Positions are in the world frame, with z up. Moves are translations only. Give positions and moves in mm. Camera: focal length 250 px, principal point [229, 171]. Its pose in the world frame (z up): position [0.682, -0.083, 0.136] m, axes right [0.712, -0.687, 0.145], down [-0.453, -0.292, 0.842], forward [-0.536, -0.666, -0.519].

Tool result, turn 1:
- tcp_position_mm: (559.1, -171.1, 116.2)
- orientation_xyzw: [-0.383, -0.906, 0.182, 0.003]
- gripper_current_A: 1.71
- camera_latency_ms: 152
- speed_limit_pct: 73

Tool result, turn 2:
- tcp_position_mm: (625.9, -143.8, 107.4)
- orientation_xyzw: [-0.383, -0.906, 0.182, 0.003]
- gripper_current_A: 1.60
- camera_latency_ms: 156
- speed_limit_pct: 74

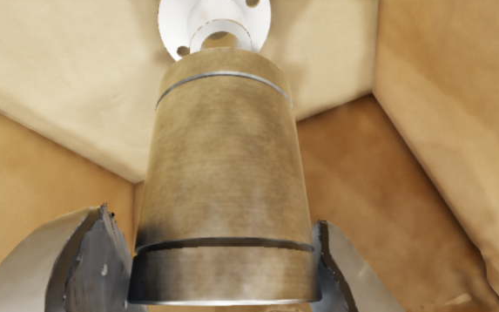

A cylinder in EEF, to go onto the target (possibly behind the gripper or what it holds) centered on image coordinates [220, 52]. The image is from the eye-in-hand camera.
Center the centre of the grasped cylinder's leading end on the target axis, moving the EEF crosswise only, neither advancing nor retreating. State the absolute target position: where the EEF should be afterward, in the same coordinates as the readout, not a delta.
(629.6, -143.3, 107.4)
